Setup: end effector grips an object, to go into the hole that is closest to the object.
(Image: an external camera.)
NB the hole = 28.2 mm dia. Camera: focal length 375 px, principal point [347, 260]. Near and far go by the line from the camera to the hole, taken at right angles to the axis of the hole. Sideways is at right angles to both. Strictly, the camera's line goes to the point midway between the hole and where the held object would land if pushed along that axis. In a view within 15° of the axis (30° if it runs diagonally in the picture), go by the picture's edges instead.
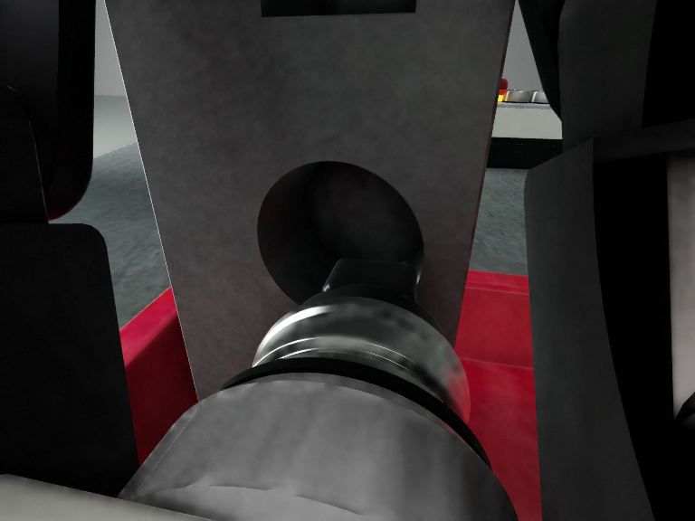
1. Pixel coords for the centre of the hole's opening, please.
[335, 249]
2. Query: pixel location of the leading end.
[373, 323]
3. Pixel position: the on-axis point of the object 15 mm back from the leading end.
[356, 395]
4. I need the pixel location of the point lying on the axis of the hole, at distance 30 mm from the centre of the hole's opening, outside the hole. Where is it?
[232, 379]
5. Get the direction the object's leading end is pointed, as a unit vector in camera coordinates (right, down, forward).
[0.19, -0.39, 0.90]
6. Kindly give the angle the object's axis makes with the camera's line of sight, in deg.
33 degrees
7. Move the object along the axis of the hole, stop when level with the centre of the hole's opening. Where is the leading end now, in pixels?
[383, 298]
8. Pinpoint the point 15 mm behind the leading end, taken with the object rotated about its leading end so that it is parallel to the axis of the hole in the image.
[342, 398]
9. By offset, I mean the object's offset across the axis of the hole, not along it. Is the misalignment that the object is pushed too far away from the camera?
Yes
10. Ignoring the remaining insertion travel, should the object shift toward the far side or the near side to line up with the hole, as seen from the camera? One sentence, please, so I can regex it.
It should shift toward the near side.
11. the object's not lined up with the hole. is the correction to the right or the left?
to the left
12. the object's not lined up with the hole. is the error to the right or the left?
to the right
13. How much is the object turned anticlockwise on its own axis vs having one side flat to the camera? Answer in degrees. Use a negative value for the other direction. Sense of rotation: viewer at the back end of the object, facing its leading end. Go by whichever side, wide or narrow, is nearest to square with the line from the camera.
8
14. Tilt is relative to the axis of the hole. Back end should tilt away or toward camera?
away
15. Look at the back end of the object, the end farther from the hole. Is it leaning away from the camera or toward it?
Toward it
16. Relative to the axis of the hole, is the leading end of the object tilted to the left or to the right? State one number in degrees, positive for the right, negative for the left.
-4
